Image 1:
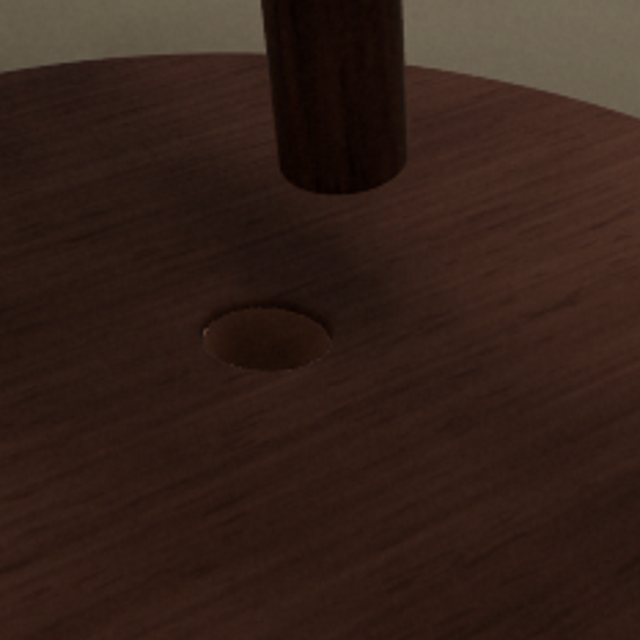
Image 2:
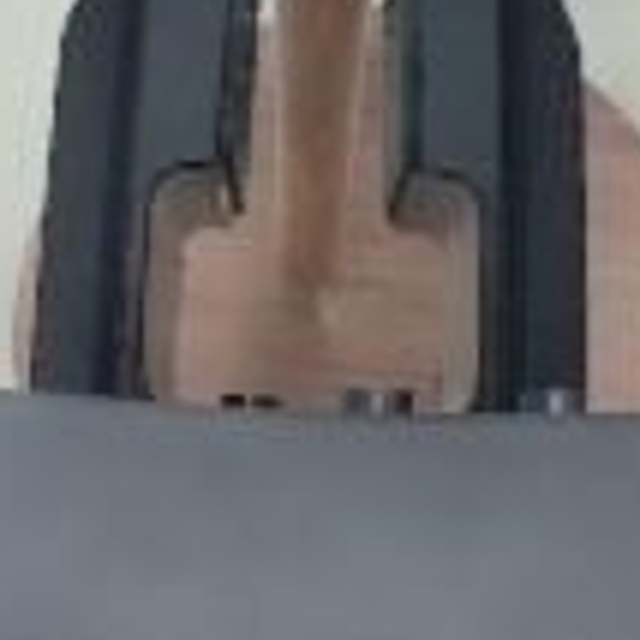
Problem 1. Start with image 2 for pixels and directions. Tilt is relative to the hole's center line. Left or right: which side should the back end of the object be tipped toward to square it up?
Left

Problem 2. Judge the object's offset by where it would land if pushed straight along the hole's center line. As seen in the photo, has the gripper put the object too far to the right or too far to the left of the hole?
It has put it too far to the left.

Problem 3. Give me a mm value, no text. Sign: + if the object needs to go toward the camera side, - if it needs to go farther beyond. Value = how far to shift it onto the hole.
5

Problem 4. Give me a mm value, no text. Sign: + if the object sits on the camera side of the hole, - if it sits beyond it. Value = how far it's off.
-5

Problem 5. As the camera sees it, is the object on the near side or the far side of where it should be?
the far side

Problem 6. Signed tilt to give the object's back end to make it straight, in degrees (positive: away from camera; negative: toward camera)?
+5.9°

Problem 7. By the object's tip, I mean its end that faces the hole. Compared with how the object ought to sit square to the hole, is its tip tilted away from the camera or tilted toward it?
Away from the camera

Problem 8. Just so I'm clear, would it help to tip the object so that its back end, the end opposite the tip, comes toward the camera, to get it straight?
No
